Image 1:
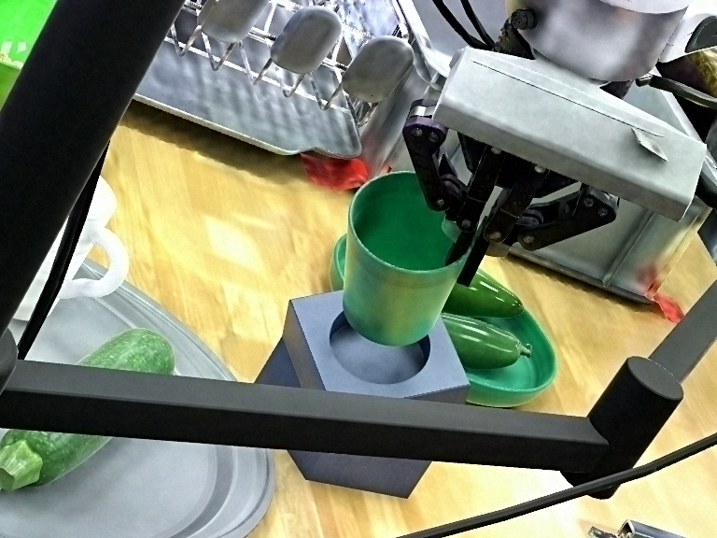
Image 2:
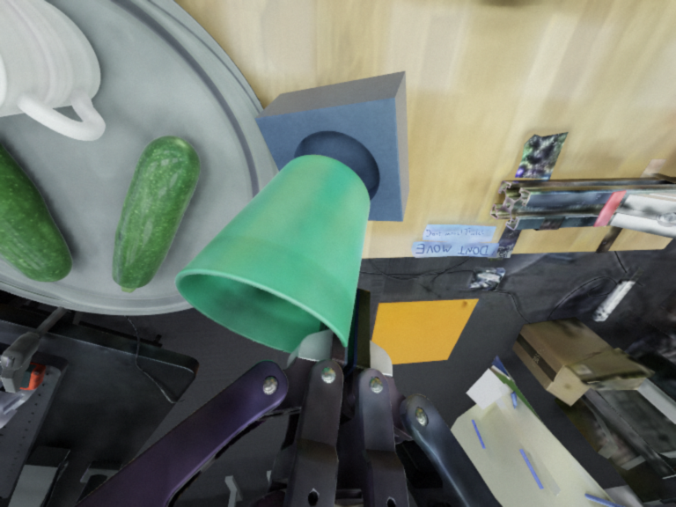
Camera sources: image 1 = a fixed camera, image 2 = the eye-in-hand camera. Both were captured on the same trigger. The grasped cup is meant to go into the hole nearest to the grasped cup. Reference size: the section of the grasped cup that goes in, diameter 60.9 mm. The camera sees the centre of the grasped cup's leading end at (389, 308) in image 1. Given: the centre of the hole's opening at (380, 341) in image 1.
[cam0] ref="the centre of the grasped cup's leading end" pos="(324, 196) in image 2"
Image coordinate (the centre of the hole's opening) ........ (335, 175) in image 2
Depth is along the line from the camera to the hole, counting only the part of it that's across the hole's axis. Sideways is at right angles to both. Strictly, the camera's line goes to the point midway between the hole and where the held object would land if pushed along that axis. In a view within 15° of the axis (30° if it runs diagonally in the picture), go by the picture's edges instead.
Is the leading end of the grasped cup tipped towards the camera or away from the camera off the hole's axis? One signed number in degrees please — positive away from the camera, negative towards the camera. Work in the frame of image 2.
0
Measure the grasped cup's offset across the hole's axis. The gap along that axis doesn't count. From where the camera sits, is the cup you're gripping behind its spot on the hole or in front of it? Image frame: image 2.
In front
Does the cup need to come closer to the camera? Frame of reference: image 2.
No.
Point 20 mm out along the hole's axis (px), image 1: (385, 322)
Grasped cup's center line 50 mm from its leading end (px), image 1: (403, 257)
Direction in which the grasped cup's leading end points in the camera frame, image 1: [-0.15, 0.60, 0.78]
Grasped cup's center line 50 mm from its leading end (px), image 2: (293, 260)
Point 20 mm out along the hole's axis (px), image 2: (326, 193)
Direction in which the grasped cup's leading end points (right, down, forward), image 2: [0.28, -0.76, 0.58]
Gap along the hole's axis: 28.1 mm
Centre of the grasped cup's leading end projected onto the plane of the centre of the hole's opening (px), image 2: (337, 170)
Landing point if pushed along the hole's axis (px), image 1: (382, 335)
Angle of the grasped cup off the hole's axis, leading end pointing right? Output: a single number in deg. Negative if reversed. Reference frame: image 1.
0
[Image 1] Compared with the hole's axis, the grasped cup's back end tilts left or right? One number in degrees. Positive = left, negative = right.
0
